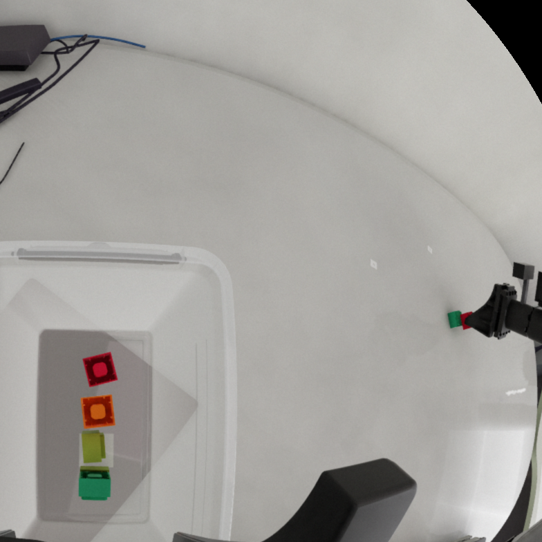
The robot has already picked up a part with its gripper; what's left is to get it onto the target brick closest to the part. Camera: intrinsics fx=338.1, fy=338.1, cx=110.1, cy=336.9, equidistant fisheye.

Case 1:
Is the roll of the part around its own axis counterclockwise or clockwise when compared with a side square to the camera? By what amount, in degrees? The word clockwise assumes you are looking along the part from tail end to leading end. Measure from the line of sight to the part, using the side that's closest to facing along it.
Hard to tell from this view: probably between 12° clockwise and 19° counterclockwise. A closer look or another angle would help.

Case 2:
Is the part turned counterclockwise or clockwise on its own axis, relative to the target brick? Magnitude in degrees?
Hard to tell from this view: somewhere between 16° clockwise and 15° counterclockwise. I'd look again from closer, or from another side.

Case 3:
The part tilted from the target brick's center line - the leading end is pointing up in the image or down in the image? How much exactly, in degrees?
1° down

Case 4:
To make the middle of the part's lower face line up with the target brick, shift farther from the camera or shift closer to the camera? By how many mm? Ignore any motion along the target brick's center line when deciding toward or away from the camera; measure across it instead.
Hard to tell from this view: somewhere between 27.0 mm closer and 4.0 mm closer. A closer look or another angle would help.

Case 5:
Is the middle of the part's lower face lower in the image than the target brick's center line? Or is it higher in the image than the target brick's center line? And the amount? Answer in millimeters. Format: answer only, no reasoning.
9.7 mm lower

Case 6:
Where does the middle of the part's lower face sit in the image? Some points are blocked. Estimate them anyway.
(464, 321)

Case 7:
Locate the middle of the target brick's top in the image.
(460, 317)

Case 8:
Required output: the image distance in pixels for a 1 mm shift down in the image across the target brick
0.5

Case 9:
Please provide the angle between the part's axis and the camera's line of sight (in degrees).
63

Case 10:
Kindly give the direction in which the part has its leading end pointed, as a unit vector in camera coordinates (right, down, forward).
[-0.04, 0.19, 0.98]

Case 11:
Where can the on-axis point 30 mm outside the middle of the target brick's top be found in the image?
(471, 314)

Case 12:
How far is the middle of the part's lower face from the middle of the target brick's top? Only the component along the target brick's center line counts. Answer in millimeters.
Unclear from this far: probably 0 to 52 mm. A closer look would settle it.

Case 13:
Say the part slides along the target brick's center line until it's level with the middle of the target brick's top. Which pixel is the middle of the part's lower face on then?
(463, 321)
